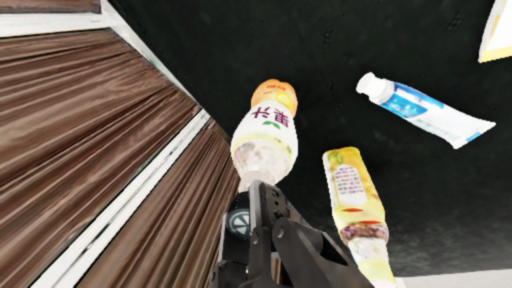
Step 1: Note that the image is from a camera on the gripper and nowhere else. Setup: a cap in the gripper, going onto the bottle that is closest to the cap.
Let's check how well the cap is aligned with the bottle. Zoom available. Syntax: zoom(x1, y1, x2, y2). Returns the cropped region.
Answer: zoom(220, 140, 320, 240)
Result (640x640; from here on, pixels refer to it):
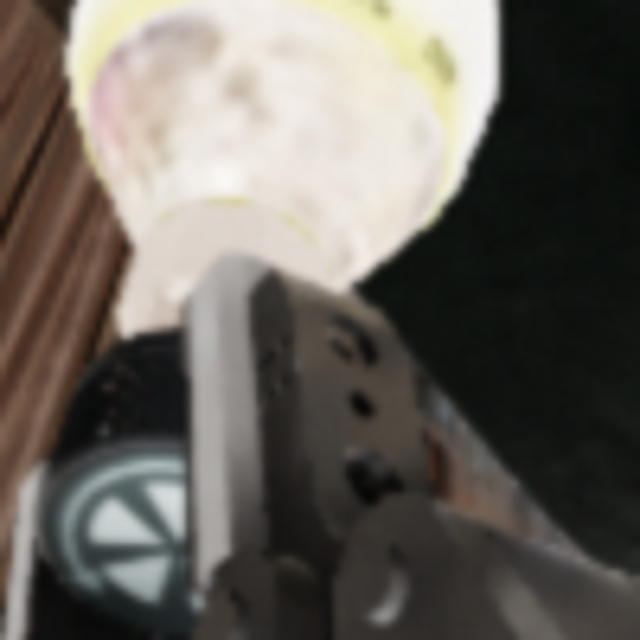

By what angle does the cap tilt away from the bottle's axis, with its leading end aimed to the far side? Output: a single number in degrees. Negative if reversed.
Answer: 8

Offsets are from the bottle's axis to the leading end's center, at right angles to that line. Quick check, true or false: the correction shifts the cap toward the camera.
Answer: True

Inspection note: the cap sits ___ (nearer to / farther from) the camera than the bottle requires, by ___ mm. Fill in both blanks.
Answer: Farther from, 2.5 mm
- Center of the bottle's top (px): (217, 347)
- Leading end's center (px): (202, 433)
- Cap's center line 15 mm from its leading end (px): (179, 540)
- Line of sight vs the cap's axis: 46°
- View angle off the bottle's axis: 51°
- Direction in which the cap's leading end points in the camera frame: [0.14, -0.45, 0.88]
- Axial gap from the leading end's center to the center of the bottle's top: 10.5 mm
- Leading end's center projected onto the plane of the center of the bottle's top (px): (218, 360)
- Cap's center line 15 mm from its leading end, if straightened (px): (175, 552)
